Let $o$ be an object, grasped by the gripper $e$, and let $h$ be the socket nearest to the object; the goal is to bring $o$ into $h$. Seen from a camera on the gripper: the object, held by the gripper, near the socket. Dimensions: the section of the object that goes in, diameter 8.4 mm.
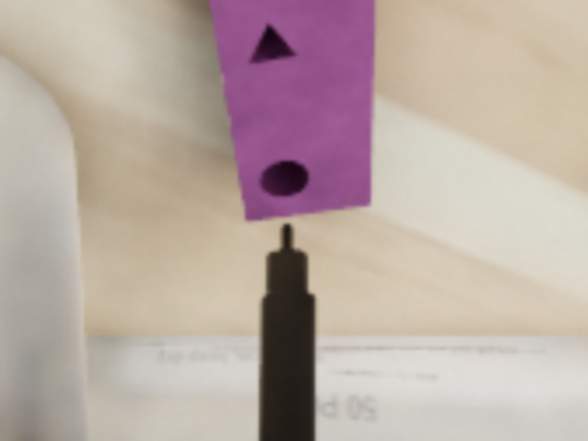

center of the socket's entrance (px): (284, 179)
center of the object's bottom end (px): (287, 224)
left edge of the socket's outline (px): (259, 182)
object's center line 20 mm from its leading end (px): (286, 319)
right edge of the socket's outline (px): (309, 176)
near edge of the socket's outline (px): (283, 160)
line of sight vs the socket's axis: 46 degrees
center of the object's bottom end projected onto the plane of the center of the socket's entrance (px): (286, 213)
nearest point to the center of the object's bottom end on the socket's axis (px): (284, 190)
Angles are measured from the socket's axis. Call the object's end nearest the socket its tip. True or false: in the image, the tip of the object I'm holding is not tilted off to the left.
True
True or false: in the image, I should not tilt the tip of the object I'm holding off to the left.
False
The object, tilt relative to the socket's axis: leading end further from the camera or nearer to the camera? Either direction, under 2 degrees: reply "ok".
nearer
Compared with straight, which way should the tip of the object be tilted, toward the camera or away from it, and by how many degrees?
Away from the camera, 17°
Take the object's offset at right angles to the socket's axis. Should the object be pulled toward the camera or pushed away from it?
pulled
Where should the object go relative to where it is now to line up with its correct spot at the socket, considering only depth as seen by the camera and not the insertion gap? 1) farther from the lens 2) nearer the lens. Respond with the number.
2
